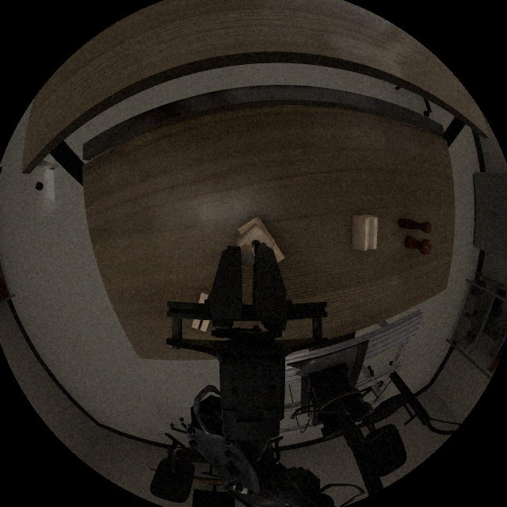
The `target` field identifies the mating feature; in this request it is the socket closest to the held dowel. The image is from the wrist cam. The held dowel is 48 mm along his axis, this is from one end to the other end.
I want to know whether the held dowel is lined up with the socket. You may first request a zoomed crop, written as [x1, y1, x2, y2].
[200, 210, 300, 310]
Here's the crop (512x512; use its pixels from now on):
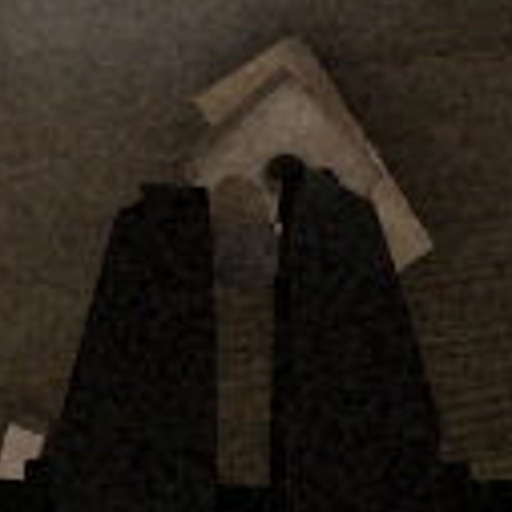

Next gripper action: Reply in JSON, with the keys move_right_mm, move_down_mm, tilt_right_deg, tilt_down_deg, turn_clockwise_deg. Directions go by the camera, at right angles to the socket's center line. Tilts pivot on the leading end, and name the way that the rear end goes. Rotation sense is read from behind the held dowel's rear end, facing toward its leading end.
{"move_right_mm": 10.5, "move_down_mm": 1.9, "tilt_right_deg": -1, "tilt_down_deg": 4, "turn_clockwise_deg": 0}

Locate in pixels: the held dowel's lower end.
(236, 200)

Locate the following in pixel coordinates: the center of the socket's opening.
(286, 177)

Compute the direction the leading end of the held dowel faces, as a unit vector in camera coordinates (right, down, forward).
[-0.06, -0.17, 0.98]

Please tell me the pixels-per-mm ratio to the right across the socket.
4.8

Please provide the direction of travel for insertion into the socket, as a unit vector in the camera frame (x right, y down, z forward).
[-0.05, -0.25, 0.97]

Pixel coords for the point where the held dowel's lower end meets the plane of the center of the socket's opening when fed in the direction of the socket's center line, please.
(235, 168)
